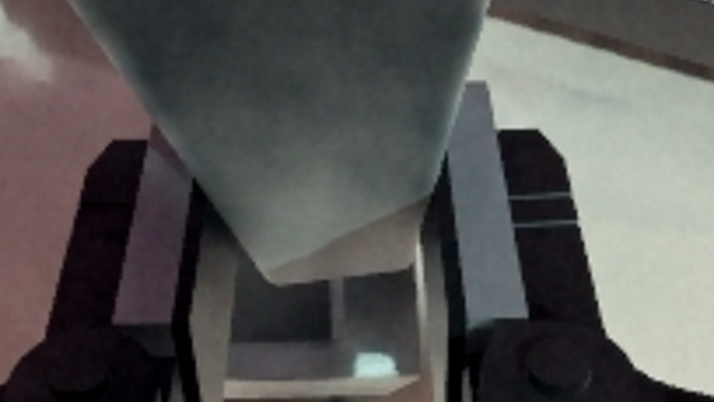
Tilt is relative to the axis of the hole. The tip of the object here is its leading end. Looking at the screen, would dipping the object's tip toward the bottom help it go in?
Yes
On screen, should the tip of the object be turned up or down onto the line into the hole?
down
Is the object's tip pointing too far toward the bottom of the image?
No
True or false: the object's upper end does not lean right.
true
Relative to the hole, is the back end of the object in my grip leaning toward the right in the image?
No
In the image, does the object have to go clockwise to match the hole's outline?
Yes.
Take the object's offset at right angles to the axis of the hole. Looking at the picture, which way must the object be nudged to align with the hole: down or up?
Down
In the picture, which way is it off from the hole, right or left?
right
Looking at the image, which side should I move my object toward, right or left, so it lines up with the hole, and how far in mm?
Left, 9.0 mm
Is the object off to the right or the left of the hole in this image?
The right
